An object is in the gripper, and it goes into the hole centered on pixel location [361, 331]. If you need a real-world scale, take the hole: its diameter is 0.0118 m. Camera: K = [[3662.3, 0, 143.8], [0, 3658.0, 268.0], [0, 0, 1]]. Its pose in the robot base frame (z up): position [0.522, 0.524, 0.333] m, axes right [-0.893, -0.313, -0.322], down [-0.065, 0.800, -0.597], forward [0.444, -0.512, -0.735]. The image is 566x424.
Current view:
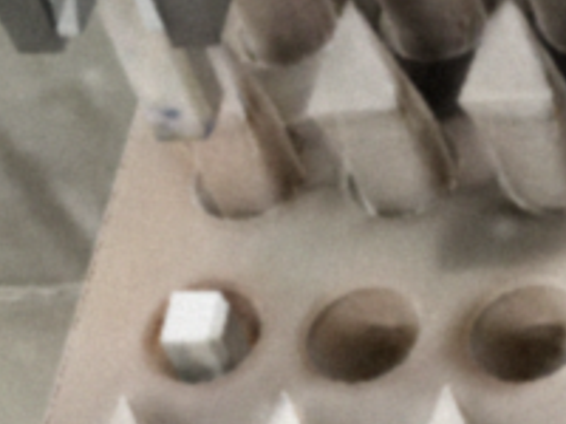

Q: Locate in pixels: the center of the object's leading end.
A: (193, 117)

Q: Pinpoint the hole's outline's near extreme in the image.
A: (382, 373)

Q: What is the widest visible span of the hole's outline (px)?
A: 121

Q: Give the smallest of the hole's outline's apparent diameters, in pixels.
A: 91

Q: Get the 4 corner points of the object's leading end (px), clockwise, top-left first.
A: (171, 94), (229, 92), (216, 140), (157, 142)

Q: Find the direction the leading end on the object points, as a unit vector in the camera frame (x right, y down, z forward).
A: [0.30, 0.63, 0.72]

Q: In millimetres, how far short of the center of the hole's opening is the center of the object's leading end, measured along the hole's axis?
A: 28.6 mm

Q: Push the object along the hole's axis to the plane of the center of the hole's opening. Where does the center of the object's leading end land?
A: (282, 295)

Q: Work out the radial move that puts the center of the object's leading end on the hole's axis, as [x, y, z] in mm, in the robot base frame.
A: [-9.7, 3.6, 0.0]

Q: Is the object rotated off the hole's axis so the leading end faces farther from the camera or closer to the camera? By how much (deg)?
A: 2 deg closer

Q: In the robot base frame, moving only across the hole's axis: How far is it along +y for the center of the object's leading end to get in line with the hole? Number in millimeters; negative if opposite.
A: 3.6

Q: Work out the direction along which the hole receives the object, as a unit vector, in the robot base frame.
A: [0.00, 0.00, -1.00]

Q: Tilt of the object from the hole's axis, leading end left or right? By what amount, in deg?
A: 2 deg left

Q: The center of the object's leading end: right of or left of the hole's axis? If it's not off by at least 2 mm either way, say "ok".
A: left

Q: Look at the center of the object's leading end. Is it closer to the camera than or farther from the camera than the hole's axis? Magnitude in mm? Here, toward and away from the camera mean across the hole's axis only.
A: 8.8 mm farther
